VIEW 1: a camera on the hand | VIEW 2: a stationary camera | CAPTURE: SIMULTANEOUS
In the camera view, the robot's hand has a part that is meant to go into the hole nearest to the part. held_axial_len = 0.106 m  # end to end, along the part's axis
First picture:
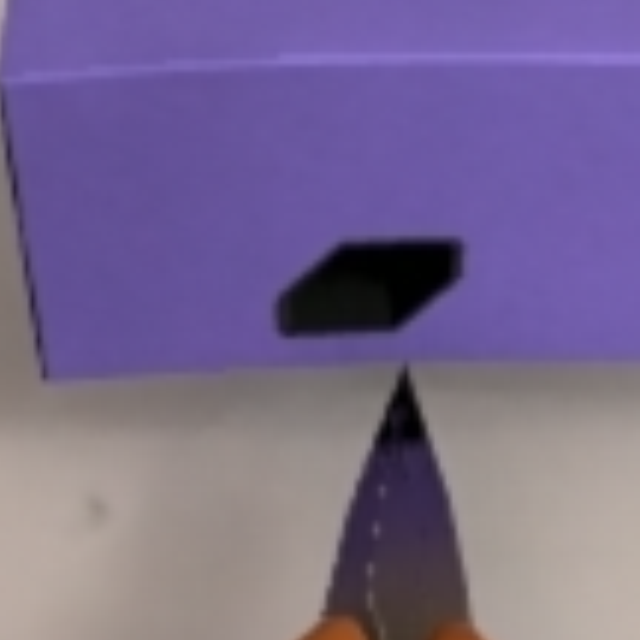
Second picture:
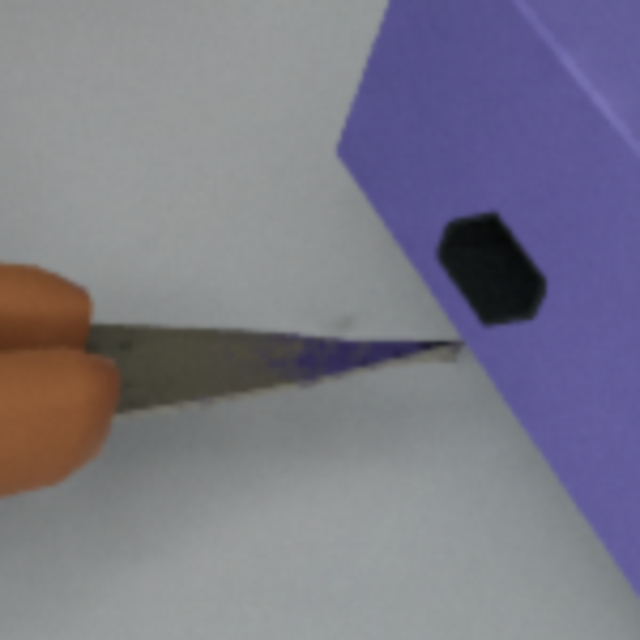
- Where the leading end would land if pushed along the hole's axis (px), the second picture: (479, 347)
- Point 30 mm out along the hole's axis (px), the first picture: (410, 612)
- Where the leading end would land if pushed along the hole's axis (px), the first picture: (400, 352)
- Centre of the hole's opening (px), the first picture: (368, 287)
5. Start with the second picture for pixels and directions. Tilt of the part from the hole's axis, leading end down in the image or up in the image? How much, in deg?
4° down
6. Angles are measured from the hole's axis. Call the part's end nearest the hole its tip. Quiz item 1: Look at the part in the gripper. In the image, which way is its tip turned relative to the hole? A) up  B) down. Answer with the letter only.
B
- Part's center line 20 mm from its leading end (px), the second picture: (193, 366)
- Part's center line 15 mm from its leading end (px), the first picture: (399, 519)
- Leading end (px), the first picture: (402, 367)
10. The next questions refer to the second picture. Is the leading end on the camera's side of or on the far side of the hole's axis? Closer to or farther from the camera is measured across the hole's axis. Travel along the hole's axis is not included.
Far side
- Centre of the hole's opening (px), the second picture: (489, 269)
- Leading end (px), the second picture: (459, 350)
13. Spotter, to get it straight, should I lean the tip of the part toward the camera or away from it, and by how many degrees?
Away from the camera, 4°
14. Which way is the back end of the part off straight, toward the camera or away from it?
Away from the camera, by 4°.
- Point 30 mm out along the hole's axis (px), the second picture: (89, 312)
